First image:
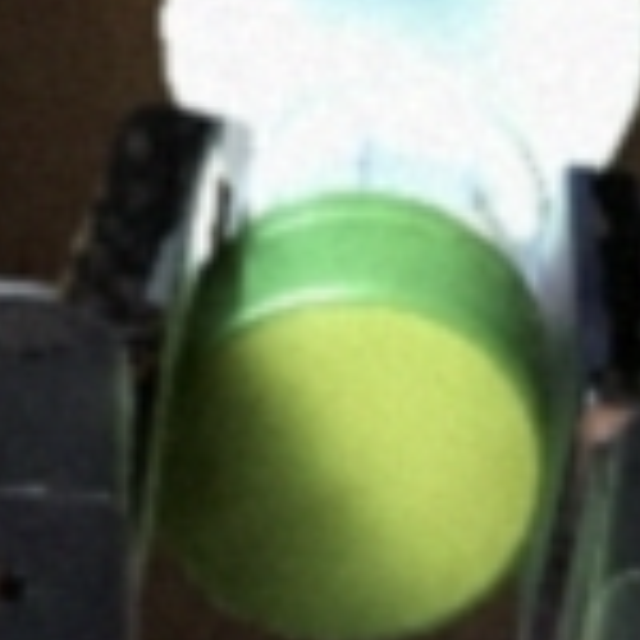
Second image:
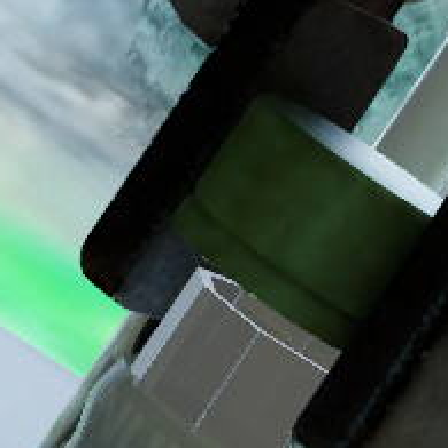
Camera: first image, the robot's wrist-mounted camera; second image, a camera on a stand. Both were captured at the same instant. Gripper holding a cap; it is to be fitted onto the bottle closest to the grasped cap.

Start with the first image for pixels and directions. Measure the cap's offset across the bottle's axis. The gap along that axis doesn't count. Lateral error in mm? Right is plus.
-2 mm

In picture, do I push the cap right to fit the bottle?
Yes

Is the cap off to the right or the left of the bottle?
It's off to the left.

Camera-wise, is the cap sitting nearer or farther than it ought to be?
farther

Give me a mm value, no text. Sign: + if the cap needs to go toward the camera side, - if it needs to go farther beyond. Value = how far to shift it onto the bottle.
2
